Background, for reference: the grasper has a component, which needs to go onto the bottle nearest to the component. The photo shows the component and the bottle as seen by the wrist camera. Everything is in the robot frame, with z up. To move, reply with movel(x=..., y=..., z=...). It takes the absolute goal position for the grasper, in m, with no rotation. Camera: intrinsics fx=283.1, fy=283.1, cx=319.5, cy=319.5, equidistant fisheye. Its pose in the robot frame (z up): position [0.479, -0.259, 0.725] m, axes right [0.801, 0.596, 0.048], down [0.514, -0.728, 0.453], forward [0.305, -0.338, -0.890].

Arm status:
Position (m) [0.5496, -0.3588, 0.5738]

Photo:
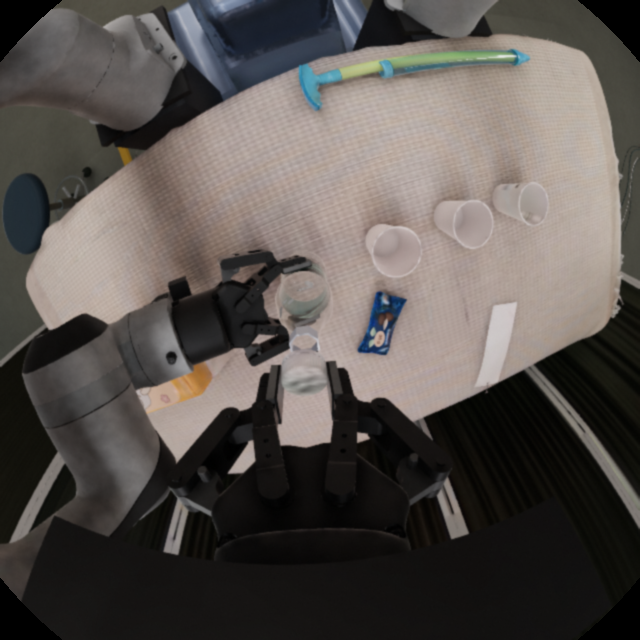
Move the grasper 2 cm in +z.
movel(x=0.5496, y=-0.3588, z=0.5938)
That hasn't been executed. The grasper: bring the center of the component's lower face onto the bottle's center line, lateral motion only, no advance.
movel(x=0.5545, y=-0.3649, z=0.5738)
